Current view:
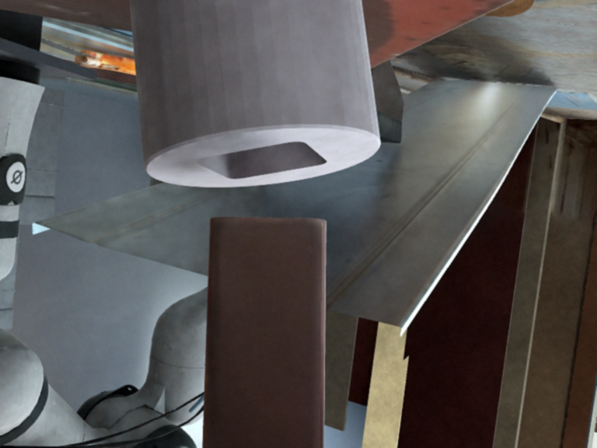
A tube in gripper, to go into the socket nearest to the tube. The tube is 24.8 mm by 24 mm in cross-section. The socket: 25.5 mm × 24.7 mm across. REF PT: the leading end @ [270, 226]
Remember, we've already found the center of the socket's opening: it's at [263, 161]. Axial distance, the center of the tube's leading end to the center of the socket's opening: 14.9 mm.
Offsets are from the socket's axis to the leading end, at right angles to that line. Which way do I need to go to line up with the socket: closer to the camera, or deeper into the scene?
Deeper into the scene.
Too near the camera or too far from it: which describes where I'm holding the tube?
Too near the camera.
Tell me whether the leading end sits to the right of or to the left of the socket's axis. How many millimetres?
left, 0.2 mm
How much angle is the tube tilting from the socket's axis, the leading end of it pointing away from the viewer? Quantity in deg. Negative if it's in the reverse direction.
1
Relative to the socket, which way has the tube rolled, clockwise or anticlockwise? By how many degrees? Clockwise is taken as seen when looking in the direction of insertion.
clockwise, 15 degrees
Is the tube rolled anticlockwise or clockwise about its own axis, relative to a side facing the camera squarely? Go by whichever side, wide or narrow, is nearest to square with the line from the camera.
anticlockwise
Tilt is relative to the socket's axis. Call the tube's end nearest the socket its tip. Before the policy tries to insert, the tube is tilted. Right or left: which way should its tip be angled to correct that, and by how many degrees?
Left, 7 degrees
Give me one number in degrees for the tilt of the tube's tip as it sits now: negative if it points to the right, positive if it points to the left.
-7°
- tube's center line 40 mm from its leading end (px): [266, 413]
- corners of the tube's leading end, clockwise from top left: [208, 216], [326, 217], [323, 234], [221, 233]
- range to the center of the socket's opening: 15.9 cm
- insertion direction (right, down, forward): [-0.11, -0.98, 0.14]
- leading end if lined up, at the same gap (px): [271, 227]
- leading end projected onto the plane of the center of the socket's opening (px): [262, 160]
